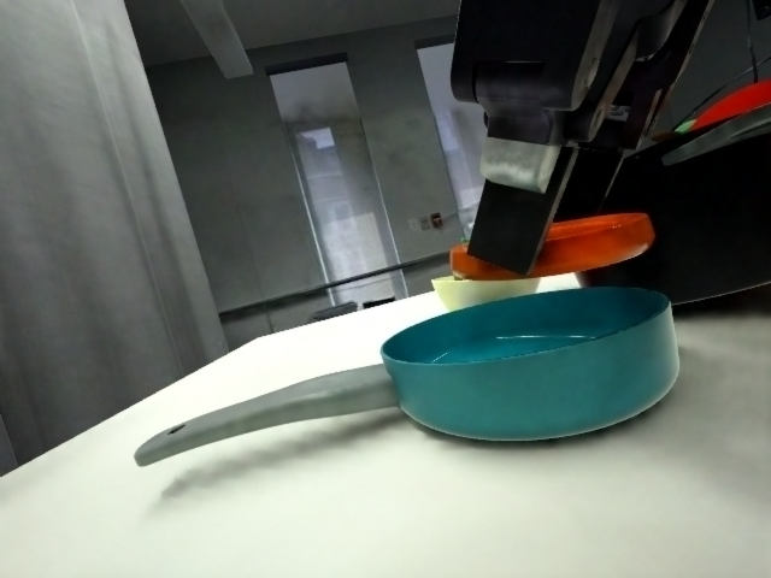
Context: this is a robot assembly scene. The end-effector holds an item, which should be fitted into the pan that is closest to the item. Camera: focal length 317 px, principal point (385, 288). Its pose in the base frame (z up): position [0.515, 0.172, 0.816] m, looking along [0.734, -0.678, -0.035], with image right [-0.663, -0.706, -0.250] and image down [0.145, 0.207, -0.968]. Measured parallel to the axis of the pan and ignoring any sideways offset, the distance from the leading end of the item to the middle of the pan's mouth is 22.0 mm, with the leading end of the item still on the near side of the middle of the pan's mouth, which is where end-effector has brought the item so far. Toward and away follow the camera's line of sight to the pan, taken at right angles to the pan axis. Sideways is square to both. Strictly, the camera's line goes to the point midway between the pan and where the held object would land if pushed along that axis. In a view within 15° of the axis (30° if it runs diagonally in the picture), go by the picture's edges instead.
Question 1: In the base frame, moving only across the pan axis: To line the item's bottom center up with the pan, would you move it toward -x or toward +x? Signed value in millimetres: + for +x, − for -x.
+19.1
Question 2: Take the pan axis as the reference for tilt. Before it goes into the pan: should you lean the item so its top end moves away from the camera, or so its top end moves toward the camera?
away
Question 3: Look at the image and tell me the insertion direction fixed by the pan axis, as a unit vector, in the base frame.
[0.00, 0.00, -1.00]
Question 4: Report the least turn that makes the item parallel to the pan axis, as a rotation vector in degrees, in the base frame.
[4, 7, 0]
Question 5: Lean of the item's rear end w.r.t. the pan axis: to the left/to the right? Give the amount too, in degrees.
right, 4.3°
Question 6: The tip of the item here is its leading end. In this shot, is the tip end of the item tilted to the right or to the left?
It's tilted to the left.
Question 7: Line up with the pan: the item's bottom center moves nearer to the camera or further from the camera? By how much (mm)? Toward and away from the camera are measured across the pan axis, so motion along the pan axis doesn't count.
Can't tell exactly from this view: probably between 1.0 mm nearer and 10.0 mm further. A closer look or another angle would help.
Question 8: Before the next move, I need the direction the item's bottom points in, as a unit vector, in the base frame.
[0.12, -0.07, -0.99]
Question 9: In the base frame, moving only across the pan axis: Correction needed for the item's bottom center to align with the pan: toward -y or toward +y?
+y
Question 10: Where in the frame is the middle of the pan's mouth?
(503, 318)
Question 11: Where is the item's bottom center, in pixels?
(541, 259)
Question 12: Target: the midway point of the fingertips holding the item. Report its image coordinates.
(532, 259)
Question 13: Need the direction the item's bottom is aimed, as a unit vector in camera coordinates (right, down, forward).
[0.22, 0.96, 0.17]
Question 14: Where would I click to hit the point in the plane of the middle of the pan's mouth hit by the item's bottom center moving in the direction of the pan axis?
(553, 310)
